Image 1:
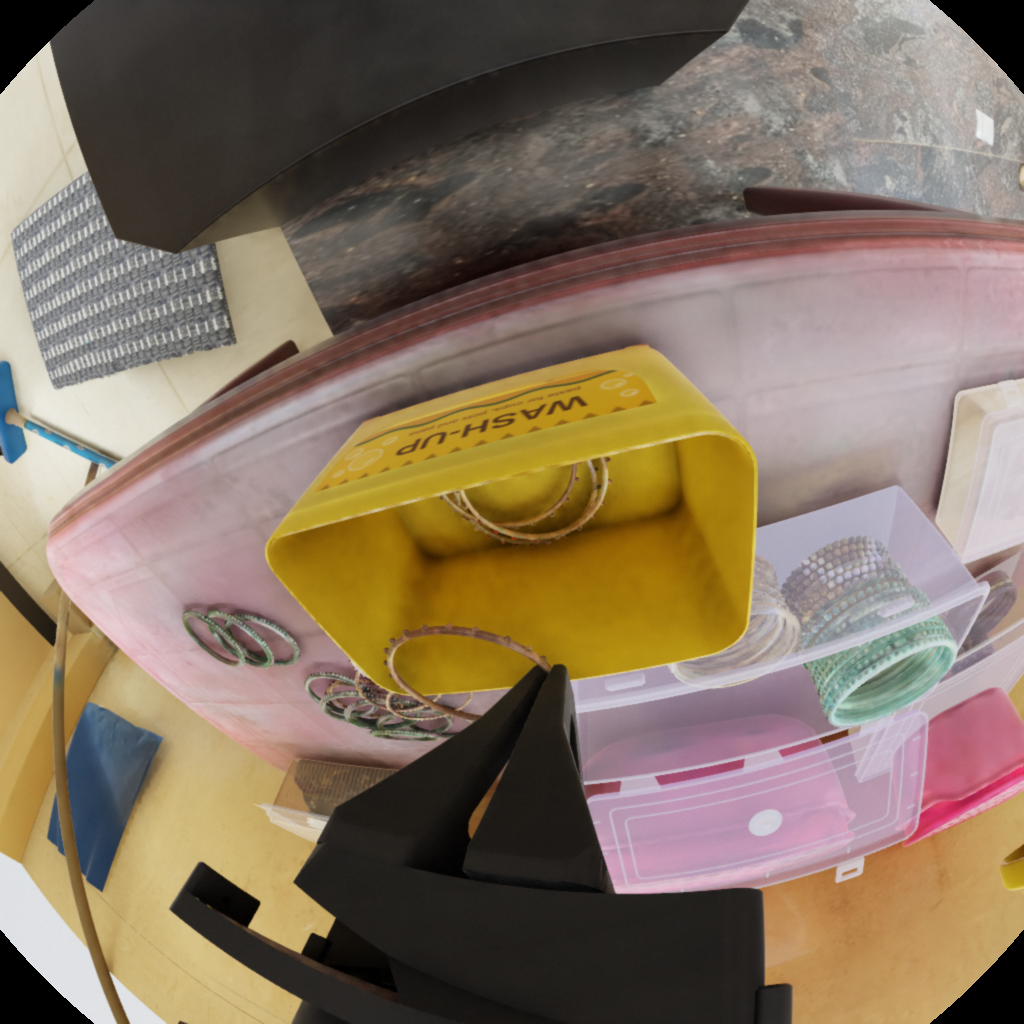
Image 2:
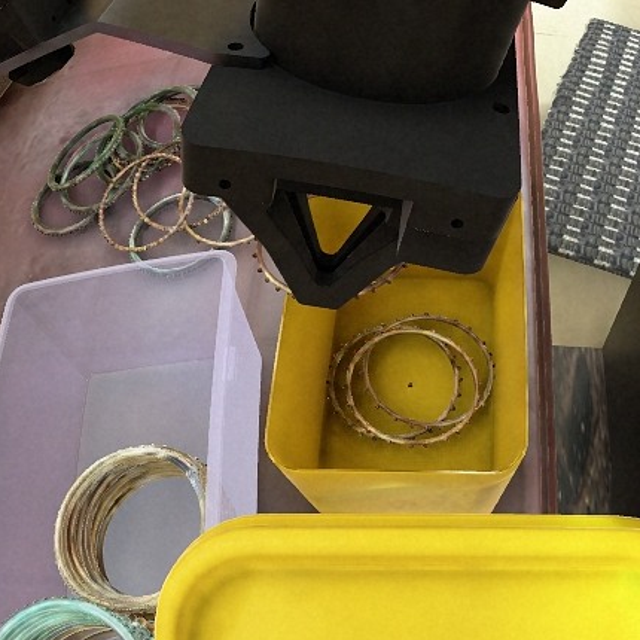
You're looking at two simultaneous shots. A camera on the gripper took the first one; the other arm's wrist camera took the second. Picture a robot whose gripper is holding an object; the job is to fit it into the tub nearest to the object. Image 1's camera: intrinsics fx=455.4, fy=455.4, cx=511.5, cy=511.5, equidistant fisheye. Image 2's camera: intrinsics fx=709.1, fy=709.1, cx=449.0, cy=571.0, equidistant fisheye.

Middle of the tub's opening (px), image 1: x=518, y=607
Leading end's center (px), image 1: x=472, y=678
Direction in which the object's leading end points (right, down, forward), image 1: [0.15, -0.61, 0.78]
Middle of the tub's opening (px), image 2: x=403, y=302
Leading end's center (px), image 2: x=334, y=242
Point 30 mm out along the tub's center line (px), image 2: x=400, y=249
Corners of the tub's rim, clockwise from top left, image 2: x=309, y=173, x=519, y=177, x=524, y=476, x=265, y=469
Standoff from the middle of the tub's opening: 4.0 mm
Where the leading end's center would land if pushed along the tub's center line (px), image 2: x=335, y=249
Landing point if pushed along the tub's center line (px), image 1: x=473, y=667
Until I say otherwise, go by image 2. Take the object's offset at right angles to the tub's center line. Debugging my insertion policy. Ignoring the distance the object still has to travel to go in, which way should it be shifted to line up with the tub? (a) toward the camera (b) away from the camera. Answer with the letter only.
a
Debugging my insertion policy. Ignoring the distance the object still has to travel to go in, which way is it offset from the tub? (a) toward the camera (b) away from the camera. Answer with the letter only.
b
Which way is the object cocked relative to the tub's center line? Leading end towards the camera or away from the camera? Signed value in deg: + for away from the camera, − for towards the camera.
-5
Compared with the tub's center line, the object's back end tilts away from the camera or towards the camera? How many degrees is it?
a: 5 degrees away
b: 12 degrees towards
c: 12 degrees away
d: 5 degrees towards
a
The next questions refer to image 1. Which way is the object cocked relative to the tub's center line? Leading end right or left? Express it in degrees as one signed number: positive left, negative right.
-6
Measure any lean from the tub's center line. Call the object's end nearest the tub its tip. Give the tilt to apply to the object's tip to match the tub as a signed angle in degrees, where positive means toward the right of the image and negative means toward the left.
-6°
